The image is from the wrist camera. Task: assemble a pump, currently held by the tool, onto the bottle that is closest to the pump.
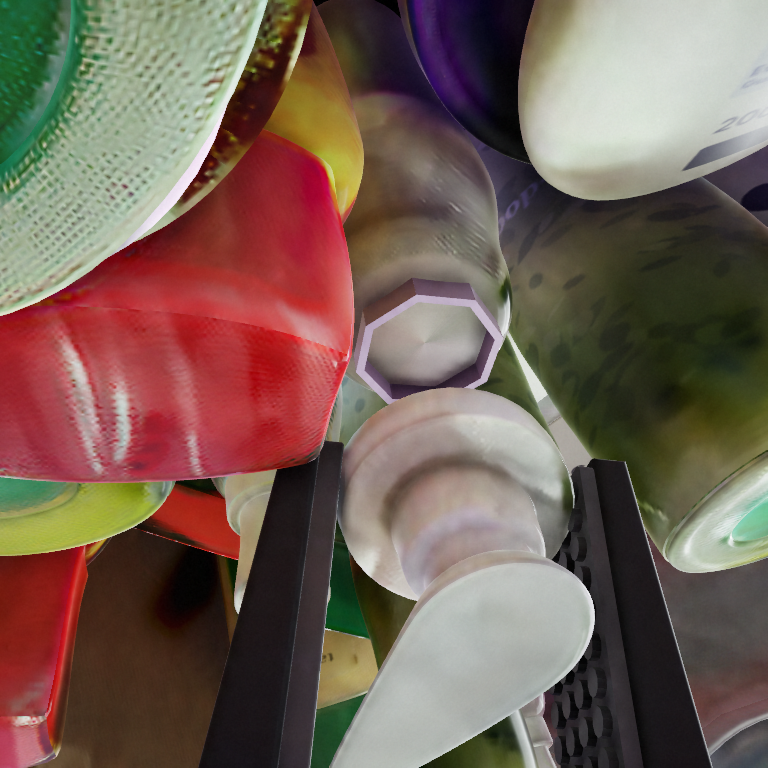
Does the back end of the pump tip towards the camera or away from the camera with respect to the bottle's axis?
Towards

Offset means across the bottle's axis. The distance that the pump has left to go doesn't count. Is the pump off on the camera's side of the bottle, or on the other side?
the camera's side

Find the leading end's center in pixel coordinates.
(445, 483)

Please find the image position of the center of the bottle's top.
(429, 355)

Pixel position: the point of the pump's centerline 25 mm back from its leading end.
(480, 622)

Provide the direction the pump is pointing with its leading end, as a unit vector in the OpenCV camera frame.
[-0.07, -0.47, 0.88]

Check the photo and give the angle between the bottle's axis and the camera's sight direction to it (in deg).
41°

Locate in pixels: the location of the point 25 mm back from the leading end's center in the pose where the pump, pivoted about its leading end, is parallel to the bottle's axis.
(486, 655)

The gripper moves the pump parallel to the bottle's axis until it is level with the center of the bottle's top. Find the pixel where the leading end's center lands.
(412, 344)

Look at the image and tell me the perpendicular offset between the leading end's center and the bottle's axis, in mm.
4.2 mm
